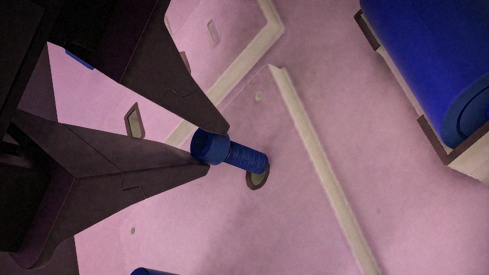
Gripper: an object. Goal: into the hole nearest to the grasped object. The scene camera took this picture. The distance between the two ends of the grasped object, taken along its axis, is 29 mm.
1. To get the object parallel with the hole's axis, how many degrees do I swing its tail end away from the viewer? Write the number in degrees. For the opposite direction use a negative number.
0
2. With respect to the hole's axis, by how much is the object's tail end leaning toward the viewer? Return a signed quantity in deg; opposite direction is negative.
0
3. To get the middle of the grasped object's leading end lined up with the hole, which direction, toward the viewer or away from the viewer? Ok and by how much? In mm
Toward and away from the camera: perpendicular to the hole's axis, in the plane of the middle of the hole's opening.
1.2 mm away
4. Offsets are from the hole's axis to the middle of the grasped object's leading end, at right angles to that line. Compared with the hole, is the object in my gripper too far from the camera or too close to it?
It's too close to the camera.
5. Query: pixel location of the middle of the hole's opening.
[257, 173]
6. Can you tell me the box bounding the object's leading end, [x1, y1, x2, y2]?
[253, 153, 268, 174]
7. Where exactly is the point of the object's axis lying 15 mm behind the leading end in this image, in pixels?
[230, 153]
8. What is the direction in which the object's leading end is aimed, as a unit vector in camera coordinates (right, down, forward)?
[0.74, 0.28, 0.61]
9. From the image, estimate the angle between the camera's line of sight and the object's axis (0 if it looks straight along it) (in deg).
50
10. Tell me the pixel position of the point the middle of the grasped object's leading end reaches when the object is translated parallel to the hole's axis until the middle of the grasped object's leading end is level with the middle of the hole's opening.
[262, 164]
